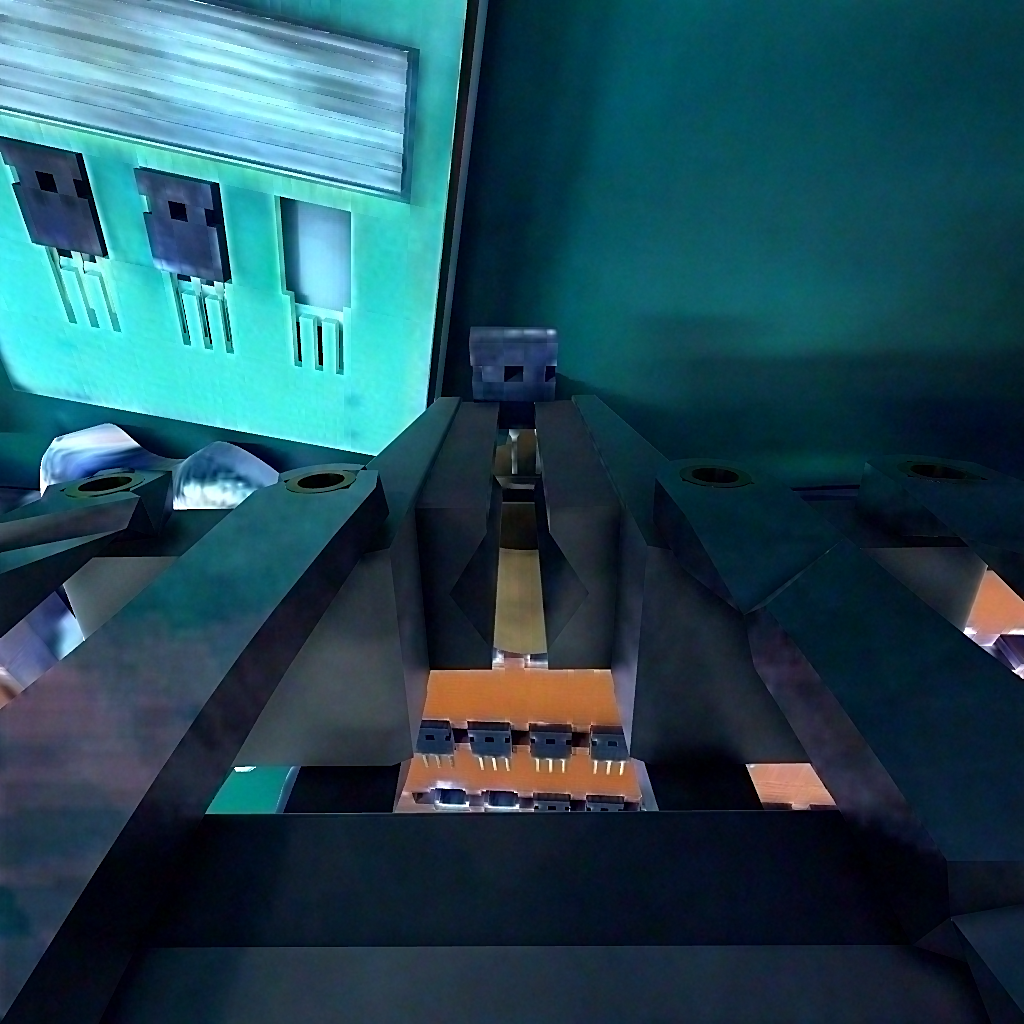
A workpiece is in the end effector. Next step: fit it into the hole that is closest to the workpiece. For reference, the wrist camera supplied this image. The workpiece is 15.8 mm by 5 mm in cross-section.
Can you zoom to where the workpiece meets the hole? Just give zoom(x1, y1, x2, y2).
zoom(410, 230, 750, 570)
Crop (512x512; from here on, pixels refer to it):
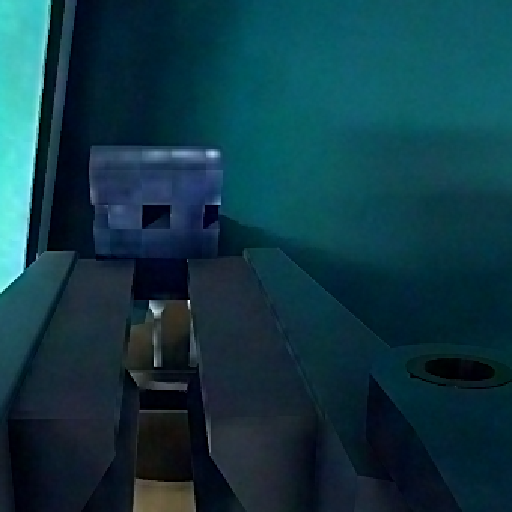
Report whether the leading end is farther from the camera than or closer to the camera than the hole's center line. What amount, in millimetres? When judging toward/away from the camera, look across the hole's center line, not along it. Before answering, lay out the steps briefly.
Leading end at [157, 365], hole at [177, 391]
Gap along the axis ≈ 2.7 mm
Pushed straight in, it lands at [158, 379]
Its miss has a component of 11.7 px farther from the camera
Scale that way ≈ 3.87 px/mm
Offset = 11.7 / 3.87 = 3.0 mm
=> Farther, 3.0 mm
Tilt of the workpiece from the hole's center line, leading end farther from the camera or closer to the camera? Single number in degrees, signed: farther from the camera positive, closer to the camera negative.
12
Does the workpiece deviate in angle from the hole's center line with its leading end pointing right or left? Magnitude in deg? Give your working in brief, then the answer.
Leading end at [157, 365]
30 mm back along its center line: [156, 203]
If it were straight, that would be at [149, 178]
The difference has a component of 6.1 px right
At about 7.81 px/mm, that's 6.1 / 7.81 = 0.8 mm
Its rear end leans asin(0.8 / 30) = 2° that way, so its leading end points left
=> Left, 2°
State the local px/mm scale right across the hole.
6.5
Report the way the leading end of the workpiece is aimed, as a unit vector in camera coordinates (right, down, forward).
[0.01, 0.62, 0.78]
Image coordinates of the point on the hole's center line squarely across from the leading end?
[177, 376]
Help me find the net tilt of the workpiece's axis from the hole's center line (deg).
12°
